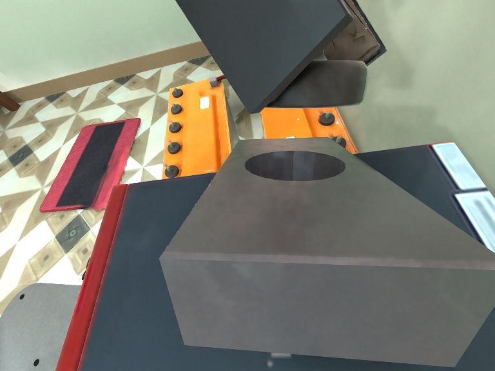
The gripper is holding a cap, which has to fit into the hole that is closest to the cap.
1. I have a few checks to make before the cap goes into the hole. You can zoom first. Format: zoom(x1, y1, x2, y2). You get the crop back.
zoom(190, 30, 430, 270)
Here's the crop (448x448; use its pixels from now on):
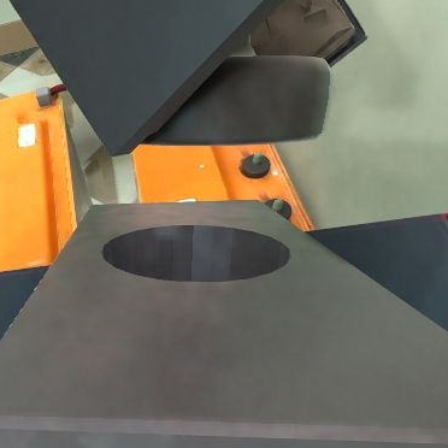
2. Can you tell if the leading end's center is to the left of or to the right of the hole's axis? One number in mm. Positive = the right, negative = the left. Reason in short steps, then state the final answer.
Leading end at (209, 137), hole at (191, 247)
Gap along the axis ≈ 20.8 mm
Pushed straight in, it lands at (203, 250)
Its miss has a component of 11.7 px to the right
Scale that way ≈ 5.13 px/mm
Offset = 11.7 / 5.13 = 2.3 mm
=> 2.3
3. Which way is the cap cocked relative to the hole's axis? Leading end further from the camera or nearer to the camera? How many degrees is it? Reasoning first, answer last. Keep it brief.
If it were straight, the cap would be seen about 88° from end-on
It's seen about 86° from end-on
Its rear end leans 88 - 86 = 2° nearer to the camera, so its leading end points further from the camera
=> 2° further
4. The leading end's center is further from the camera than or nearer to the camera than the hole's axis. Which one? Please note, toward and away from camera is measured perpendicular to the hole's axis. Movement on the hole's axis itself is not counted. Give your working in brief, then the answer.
Leading end at (209, 137), hole at (191, 247)
Gap along the axis ≈ 20.8 mm
Pushed straight in, it lands at (203, 250)
Its miss has a component of 2.5 px nearer to the camera
Scale that way ≈ 1.52 px/mm
Offset = 2.5 / 1.52 = 1.6 mm
=> Nearer
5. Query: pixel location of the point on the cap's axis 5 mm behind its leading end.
(211, 105)
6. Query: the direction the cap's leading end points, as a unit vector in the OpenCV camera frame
[0.03, 0.90, 0.43]
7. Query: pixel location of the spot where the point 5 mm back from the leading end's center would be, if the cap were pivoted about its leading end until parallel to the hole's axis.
(211, 105)
